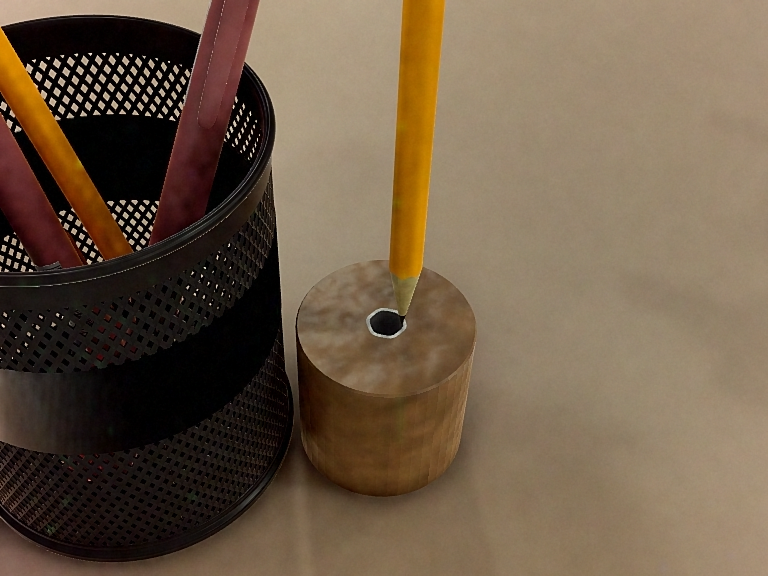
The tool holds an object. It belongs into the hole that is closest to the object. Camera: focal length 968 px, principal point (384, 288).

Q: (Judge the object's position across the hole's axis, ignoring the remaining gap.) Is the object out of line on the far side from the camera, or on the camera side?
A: On the camera side, 1 mm.
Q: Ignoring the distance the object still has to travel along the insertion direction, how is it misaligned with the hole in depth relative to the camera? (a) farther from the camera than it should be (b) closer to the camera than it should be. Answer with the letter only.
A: b
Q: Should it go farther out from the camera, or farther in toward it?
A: Farther out from the camera, 1 mm.
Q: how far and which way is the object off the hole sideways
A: 4 mm right
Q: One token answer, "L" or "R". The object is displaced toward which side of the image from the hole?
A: R
